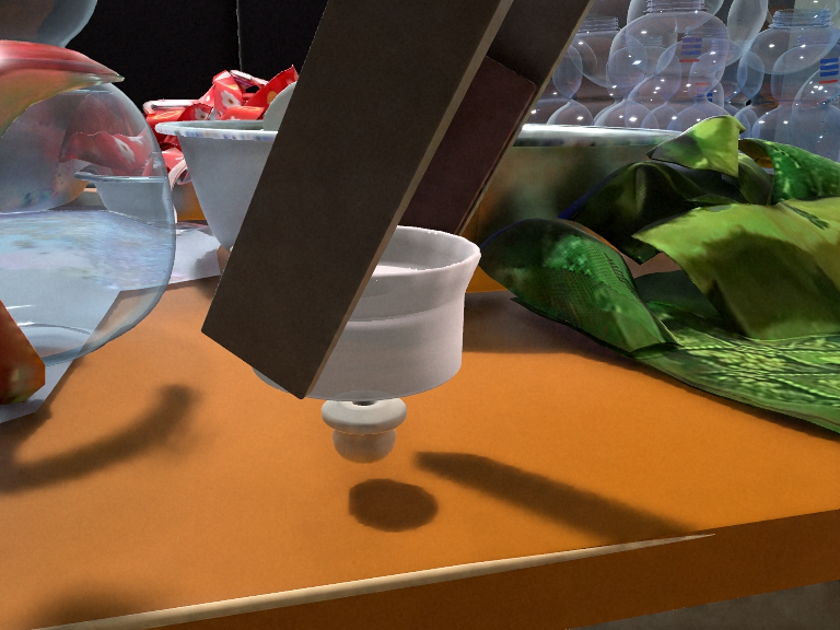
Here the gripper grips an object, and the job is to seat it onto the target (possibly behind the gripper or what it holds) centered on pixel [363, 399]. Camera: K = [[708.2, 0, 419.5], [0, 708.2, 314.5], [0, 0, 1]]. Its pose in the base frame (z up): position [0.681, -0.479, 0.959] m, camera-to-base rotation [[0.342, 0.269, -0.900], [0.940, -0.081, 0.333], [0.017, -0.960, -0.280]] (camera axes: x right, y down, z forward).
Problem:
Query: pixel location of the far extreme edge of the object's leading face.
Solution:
[357, 326]
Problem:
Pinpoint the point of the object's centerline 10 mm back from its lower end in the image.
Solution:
[357, 311]
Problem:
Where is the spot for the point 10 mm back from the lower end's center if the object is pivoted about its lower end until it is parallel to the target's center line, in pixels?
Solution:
[357, 311]
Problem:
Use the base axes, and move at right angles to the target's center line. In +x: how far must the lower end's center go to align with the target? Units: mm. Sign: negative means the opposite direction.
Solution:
2.5
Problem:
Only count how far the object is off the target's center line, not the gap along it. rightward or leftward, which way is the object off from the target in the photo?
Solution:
leftward
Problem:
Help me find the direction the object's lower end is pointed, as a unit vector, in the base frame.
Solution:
[-0.02, 0.00, -1.00]
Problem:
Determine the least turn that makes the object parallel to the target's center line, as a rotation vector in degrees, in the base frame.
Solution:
[0, -1, 0]
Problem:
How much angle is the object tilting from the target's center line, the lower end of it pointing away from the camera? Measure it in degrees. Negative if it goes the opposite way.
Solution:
1.1
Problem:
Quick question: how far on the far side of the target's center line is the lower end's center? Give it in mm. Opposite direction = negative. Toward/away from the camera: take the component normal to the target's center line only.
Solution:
2.3
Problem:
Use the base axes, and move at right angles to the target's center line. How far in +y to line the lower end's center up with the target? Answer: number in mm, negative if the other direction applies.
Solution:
0.4
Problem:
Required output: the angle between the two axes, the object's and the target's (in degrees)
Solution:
1.1 degrees
